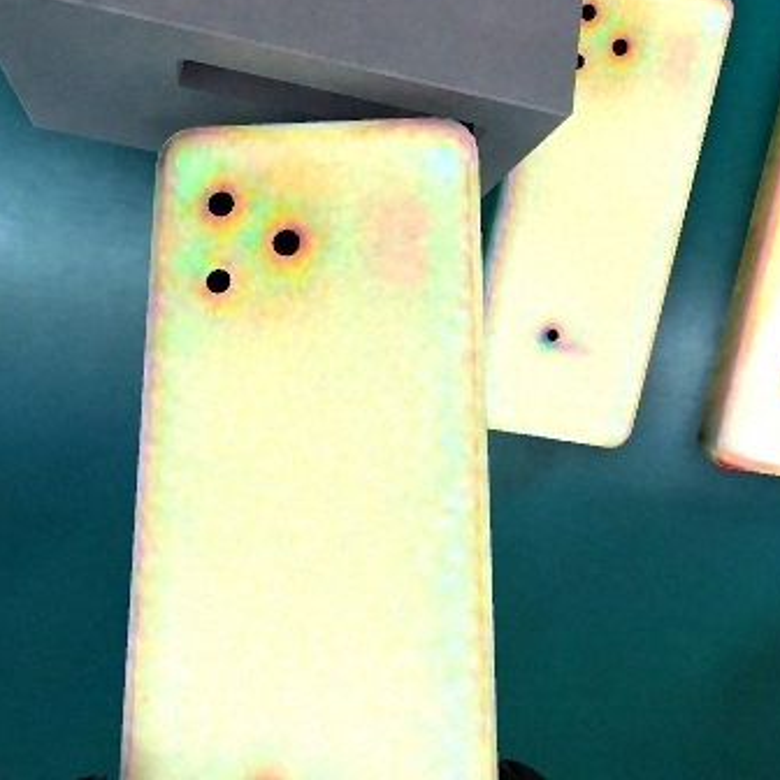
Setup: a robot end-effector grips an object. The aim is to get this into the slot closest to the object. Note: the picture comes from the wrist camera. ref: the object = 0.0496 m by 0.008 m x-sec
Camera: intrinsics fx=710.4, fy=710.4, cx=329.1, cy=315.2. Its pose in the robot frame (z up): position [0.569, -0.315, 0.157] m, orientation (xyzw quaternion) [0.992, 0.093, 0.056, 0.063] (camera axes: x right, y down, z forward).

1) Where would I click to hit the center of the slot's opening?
(332, 106)
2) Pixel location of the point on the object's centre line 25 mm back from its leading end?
(313, 284)
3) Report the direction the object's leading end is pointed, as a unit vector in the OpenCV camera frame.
[0.01, -0.98, 0.19]
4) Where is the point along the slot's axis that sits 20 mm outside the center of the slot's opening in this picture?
(313, 222)
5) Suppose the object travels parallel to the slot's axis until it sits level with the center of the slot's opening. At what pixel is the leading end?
(321, 97)
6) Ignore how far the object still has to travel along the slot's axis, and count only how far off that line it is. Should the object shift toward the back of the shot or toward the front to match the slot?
Toward the back
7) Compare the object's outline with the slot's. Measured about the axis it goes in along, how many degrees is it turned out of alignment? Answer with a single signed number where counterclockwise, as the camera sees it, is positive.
+16 degrees
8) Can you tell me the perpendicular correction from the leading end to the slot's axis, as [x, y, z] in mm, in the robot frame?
[2.2, -0.6, -1.8]
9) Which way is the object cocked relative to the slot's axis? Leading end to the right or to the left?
Left
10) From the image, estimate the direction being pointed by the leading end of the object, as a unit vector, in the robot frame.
[-0.14, 0.94, -0.32]
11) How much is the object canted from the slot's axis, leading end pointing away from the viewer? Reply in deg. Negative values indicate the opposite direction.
0
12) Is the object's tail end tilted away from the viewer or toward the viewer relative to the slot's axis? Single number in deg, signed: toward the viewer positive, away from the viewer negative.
0
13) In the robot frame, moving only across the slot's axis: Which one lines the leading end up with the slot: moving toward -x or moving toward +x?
+x
